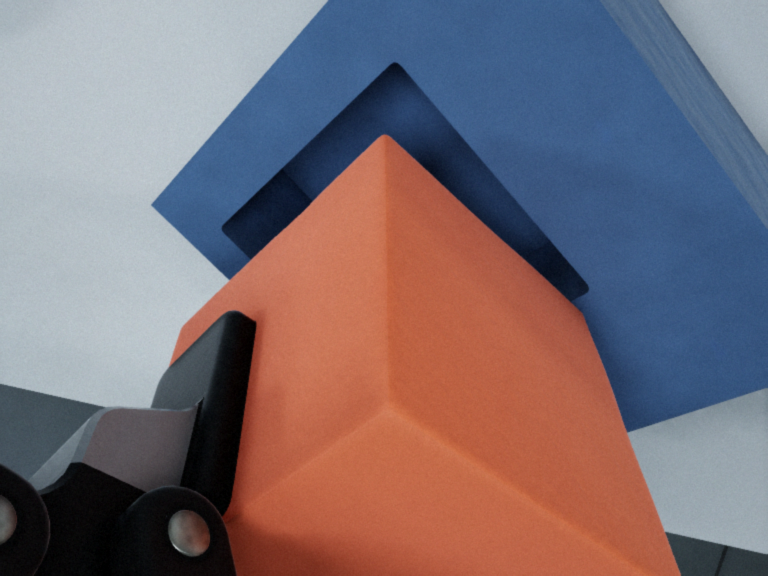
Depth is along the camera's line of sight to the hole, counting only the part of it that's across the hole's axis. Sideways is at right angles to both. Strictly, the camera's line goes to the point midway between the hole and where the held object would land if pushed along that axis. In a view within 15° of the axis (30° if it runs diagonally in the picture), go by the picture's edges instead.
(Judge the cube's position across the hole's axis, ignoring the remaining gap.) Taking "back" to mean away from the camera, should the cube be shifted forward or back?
forward
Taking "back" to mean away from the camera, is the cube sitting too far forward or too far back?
too far back
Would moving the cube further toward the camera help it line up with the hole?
Yes
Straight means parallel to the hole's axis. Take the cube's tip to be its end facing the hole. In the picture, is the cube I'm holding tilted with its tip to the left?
Yes
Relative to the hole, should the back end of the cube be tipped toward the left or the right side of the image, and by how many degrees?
Toward the left side, 18 degrees
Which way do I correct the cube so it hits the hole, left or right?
left
